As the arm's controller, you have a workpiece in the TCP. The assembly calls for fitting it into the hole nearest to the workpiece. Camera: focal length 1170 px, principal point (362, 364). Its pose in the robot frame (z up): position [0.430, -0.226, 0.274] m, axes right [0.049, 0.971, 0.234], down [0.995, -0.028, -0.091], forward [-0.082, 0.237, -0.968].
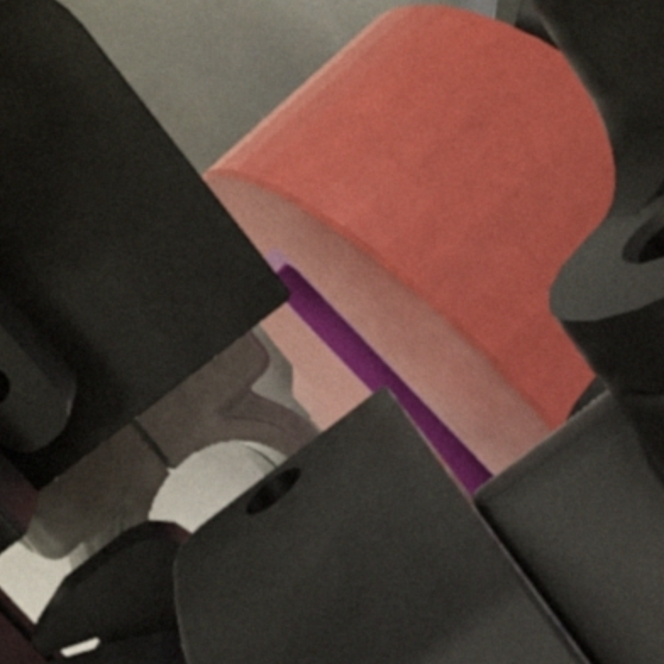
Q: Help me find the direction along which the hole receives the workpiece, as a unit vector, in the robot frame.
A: [-0.67, 0.74, 0.00]
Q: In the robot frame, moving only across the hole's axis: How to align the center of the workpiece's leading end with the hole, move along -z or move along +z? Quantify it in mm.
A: 4 mm -z
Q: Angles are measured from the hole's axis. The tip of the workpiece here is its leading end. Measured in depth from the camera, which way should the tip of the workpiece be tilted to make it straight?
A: Toward the camera
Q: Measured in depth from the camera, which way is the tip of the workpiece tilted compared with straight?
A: Away from the camera
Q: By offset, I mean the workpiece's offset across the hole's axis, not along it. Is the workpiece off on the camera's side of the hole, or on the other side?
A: the camera's side
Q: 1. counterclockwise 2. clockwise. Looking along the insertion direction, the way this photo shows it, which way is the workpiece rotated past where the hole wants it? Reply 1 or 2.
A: 2
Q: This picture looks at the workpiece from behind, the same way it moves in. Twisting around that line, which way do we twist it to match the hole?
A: Counterclockwise.
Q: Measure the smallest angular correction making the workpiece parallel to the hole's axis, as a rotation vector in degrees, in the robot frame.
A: [7, 7, 2]
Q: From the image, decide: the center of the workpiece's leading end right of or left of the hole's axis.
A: Left
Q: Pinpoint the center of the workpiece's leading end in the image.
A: (320, 432)
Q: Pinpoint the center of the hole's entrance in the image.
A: (404, 405)
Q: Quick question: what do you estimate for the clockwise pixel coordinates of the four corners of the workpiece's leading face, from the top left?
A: (196, 299), (235, 291), (442, 563), (392, 553)
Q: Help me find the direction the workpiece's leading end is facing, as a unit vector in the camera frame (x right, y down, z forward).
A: [0.66, -0.64, 0.39]
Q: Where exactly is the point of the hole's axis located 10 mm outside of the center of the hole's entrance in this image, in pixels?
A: (356, 454)
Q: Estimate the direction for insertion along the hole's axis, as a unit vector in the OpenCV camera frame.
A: [0.69, -0.69, 0.23]
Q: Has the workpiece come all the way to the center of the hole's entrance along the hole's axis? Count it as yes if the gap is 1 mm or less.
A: No
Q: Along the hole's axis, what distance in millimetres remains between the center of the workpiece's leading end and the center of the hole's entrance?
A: 12 mm
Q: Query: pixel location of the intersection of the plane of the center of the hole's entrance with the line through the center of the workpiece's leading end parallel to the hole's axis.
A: (381, 371)
